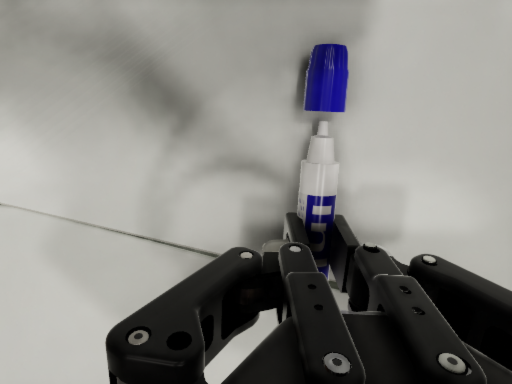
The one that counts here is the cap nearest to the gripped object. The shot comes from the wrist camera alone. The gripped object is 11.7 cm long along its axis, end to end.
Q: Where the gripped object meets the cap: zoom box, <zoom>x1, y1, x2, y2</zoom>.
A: <zoom>260, 90, 390, 220</zoom>
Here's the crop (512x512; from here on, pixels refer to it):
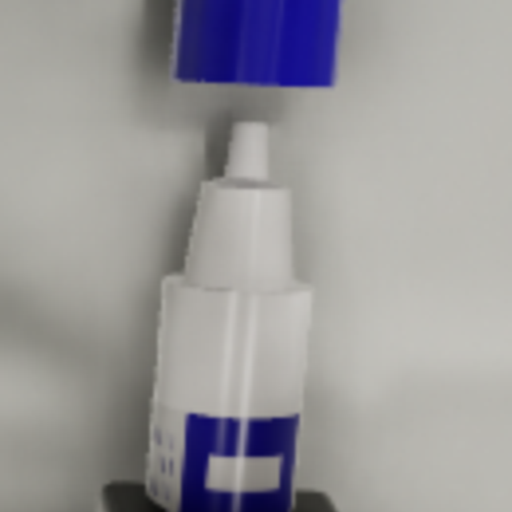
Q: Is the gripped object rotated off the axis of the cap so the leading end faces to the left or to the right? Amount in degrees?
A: 0.4° left
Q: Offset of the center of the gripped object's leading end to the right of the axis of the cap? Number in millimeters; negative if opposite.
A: +0.3
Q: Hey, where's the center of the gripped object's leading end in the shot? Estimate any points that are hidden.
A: [251, 123]
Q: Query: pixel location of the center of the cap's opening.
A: [251, 84]
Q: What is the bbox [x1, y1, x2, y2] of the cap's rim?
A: [184, 81, 319, 87]
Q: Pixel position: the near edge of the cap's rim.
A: [251, 84]
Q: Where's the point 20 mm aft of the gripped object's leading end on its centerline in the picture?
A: [235, 295]
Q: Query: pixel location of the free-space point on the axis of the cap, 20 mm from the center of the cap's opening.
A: [235, 261]
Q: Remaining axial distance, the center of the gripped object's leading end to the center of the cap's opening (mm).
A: 4.4 mm
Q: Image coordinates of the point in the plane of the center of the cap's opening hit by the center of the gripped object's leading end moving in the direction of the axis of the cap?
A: [254, 84]
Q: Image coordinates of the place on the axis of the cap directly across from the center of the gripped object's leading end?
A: [248, 124]
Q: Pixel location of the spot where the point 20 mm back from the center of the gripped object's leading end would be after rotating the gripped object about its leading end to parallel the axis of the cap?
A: [234, 295]
